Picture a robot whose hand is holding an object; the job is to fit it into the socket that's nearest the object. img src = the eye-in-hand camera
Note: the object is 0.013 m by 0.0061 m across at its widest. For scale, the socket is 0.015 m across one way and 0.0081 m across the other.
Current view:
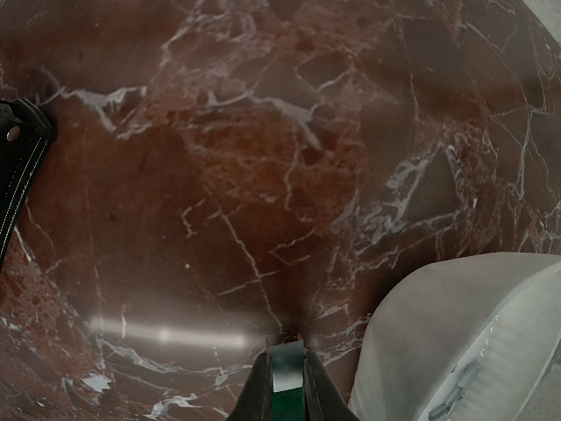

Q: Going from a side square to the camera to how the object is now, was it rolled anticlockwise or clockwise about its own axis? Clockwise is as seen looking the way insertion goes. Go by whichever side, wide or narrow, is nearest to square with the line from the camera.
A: anticlockwise
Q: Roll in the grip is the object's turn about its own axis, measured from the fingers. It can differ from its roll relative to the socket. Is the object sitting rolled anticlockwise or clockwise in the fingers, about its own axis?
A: anticlockwise
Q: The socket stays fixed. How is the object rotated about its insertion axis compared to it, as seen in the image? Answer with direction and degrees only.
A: counterclockwise 15.3 degrees
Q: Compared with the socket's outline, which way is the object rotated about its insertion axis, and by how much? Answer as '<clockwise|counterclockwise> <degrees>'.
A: counterclockwise 15.3
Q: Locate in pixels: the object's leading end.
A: [287, 384]
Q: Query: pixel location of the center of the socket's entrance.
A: [286, 402]
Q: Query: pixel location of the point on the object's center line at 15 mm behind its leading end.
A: [285, 356]
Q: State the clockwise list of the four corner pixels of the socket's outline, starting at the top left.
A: [269, 395], [303, 395], [304, 409], [268, 408]
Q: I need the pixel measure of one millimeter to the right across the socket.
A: 2.4
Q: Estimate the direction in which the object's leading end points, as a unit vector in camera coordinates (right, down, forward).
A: [0.05, 1.00, 0.07]
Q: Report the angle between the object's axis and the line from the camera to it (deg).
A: 48.1
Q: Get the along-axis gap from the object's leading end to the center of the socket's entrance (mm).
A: 10
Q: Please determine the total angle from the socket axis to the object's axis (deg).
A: 5.2
